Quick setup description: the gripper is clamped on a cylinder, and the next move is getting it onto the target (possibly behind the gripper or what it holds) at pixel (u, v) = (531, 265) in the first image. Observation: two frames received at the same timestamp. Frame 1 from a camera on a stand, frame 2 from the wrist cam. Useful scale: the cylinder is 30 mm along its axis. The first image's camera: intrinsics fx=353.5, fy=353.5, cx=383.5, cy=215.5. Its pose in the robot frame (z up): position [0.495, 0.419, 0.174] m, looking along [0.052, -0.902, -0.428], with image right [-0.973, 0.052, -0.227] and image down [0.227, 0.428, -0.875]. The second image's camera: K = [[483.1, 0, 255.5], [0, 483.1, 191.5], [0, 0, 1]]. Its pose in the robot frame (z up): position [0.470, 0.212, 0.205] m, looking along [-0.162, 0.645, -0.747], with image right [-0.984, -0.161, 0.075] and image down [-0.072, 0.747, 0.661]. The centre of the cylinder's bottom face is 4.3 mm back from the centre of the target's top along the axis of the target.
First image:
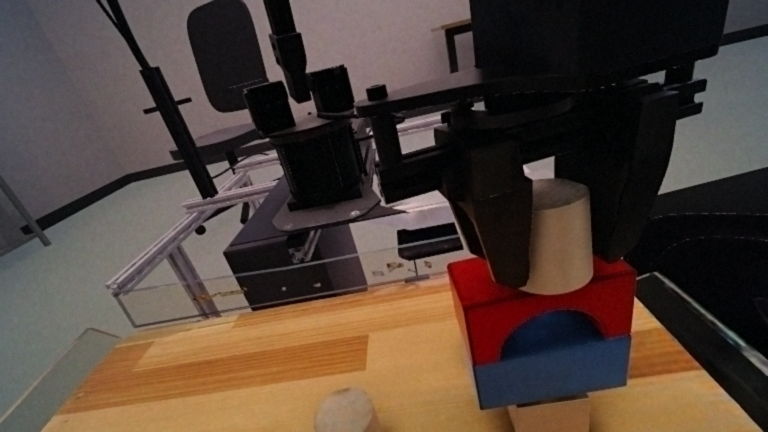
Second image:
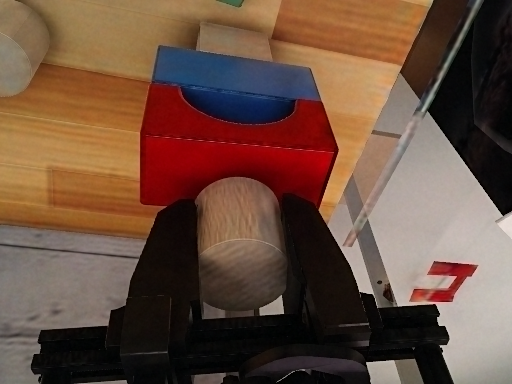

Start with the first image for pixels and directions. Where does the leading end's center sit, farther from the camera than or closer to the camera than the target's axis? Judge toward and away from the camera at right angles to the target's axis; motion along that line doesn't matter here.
Closer
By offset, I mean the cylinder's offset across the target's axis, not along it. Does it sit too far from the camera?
No.
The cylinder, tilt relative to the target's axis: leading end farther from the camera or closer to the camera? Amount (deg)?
Closer, 5°
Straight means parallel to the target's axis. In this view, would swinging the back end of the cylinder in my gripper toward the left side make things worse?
Yes
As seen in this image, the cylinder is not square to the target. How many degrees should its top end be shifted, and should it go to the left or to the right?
3 degrees, to the right
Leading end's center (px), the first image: (546, 271)
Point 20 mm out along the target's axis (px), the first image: (529, 220)
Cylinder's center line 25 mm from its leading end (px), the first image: (539, 205)
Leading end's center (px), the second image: (236, 211)
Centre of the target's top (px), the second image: (236, 179)
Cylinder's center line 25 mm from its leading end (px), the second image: (240, 266)
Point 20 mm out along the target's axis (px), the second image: (240, 224)
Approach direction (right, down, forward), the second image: [-0.07, -0.66, 0.75]
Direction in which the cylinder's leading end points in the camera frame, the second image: [-0.08, -0.59, 0.81]
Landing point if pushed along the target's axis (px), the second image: (235, 203)
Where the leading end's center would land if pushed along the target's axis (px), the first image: (546, 281)
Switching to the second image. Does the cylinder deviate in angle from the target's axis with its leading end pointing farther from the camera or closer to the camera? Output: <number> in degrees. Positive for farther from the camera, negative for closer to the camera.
+5
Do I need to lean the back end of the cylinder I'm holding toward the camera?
No.
